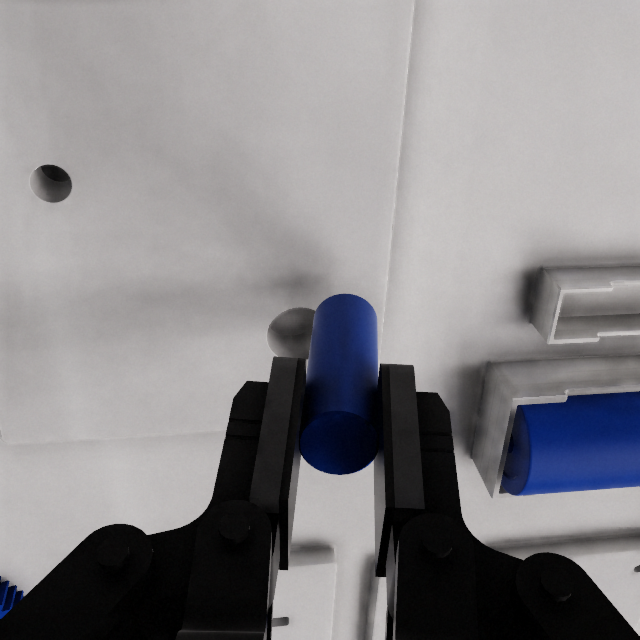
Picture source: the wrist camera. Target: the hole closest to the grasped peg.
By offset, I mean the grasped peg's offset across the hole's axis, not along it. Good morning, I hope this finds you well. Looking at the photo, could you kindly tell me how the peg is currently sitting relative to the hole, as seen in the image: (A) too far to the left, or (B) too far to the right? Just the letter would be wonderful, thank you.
B

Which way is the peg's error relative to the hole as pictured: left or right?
Right

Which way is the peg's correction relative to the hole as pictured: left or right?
Left

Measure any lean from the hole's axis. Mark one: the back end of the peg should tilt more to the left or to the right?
right

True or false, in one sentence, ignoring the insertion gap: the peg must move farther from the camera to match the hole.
True, it must move farther from the camera.

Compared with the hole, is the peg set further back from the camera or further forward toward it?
Further forward

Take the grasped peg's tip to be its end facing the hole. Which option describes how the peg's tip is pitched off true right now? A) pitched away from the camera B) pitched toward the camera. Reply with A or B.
A

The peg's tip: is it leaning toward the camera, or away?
away

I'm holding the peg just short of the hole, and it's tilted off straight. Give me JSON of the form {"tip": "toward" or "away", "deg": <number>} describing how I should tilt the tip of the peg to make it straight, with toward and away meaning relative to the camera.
{"tip": "toward", "deg": 4}
